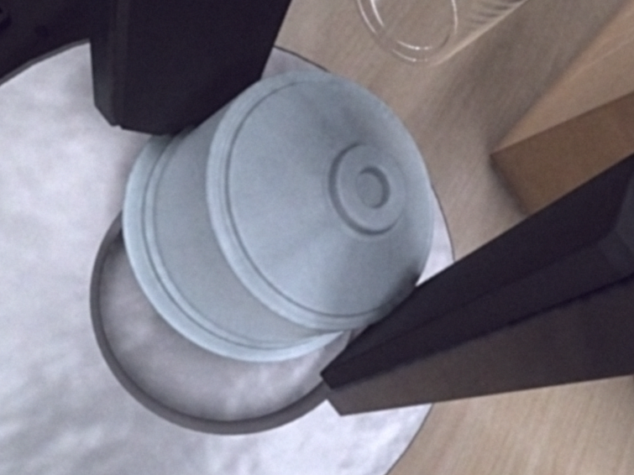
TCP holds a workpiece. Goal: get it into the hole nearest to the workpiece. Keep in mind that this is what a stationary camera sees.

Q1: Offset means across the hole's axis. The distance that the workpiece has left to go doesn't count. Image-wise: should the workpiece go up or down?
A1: Down
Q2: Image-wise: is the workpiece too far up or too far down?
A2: Too far up
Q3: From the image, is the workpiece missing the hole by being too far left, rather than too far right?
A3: No
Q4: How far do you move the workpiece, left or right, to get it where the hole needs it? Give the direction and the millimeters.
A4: 3 mm left
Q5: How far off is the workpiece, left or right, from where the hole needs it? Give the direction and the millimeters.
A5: 3 mm right
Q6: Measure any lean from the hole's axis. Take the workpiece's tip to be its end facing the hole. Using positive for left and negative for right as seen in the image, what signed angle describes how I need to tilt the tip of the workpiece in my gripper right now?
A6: -7.0°
